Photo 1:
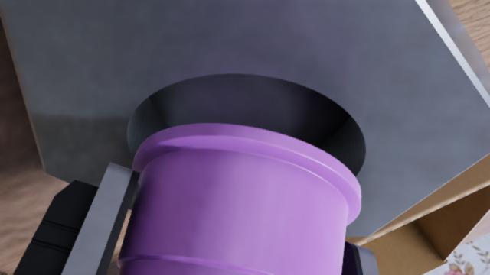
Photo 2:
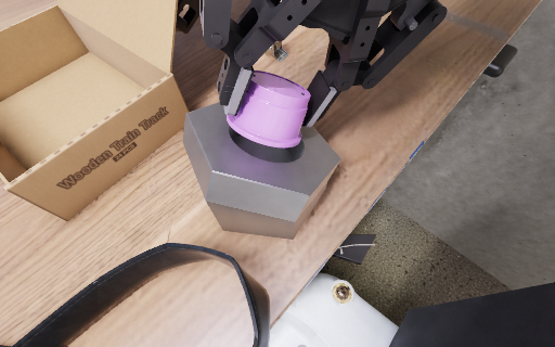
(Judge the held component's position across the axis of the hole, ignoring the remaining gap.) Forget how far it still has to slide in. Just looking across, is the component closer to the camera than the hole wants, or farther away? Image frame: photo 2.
farther away

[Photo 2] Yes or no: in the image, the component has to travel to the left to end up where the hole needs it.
No

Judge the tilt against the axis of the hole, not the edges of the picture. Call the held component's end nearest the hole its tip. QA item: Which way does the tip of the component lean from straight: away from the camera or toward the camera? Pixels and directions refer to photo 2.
The tip leans 7° toward the camera.
